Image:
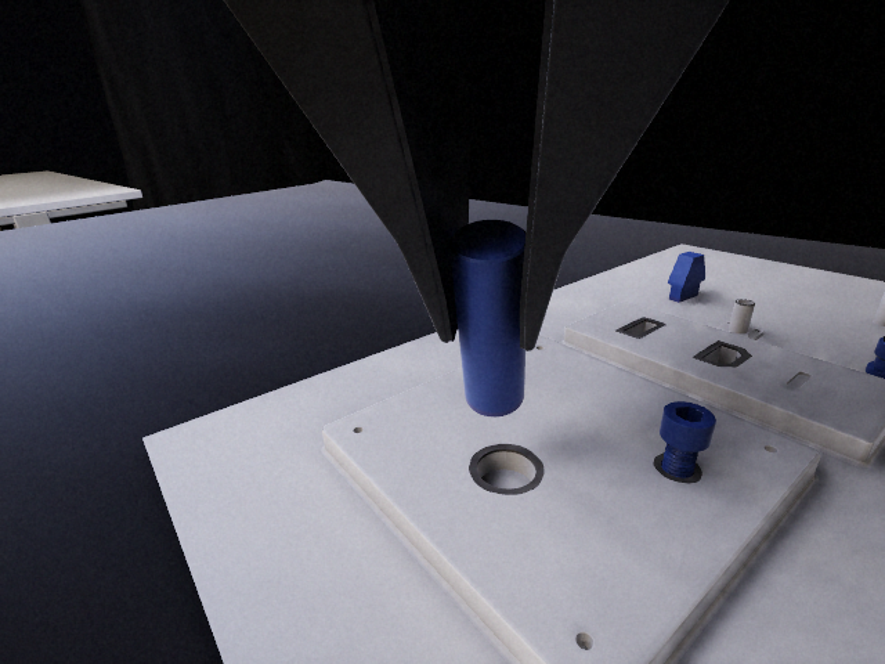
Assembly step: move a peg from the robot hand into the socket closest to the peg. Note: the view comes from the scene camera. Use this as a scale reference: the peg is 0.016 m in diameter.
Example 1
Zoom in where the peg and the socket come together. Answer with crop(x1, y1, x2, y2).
crop(280, 180, 650, 550)
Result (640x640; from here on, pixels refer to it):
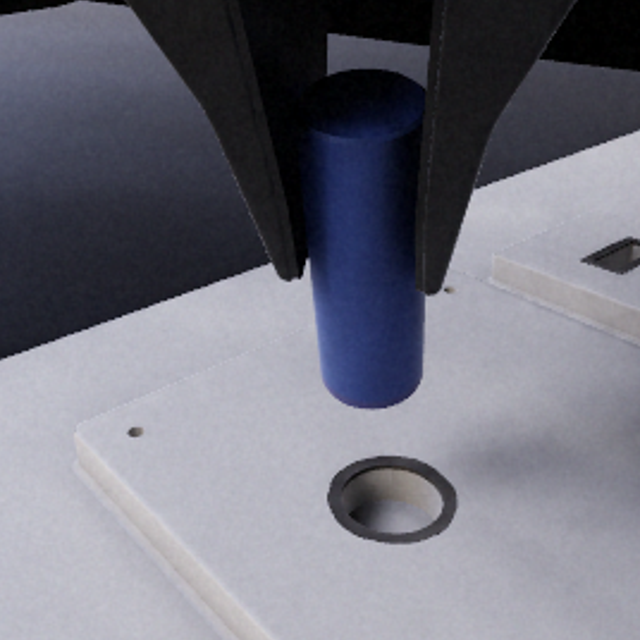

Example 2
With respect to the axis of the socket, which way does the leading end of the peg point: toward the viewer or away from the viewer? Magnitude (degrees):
Away, 18.2°
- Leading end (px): (371, 370)
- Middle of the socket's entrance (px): (391, 497)
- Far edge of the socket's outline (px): (392, 464)
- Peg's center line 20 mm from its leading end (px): (368, 279)
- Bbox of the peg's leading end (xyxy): [320, 332, 423, 411]
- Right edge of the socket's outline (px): (443, 500)
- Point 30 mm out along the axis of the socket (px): (396, 344)
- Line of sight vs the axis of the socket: 49.4°
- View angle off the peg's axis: 39.5°
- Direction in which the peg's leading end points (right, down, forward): [0.10, 0.73, 0.68]
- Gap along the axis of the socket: 25.1 mm
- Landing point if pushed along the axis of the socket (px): (369, 495)
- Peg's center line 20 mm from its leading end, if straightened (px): (373, 254)
